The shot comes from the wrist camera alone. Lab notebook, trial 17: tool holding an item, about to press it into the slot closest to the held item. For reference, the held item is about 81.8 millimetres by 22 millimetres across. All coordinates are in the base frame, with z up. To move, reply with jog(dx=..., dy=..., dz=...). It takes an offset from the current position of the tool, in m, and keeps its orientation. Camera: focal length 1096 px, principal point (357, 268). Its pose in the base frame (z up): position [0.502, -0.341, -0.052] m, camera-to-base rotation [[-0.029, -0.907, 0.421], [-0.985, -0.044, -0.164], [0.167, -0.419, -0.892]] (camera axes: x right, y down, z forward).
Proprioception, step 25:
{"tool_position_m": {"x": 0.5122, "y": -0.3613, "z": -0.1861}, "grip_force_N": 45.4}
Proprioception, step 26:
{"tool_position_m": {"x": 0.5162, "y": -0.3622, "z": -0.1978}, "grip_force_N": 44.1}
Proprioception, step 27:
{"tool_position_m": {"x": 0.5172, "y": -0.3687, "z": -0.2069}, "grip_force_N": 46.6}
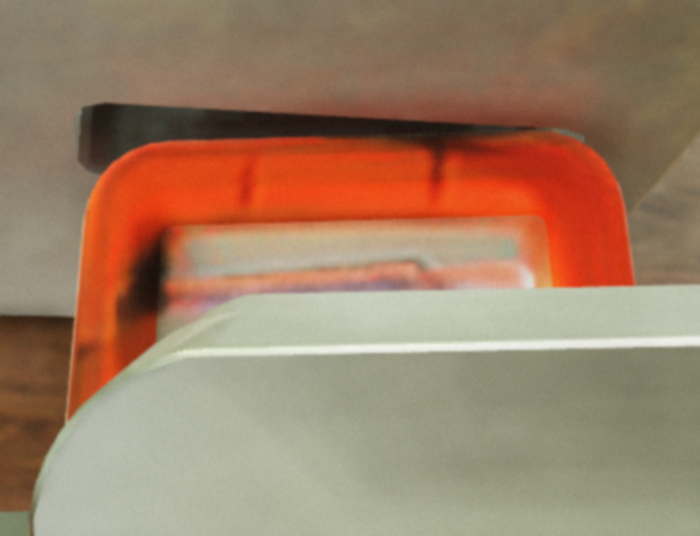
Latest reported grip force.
46.6 N

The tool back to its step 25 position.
jog(dx=-0.0050, dy=0.0074, dz=0.0208)
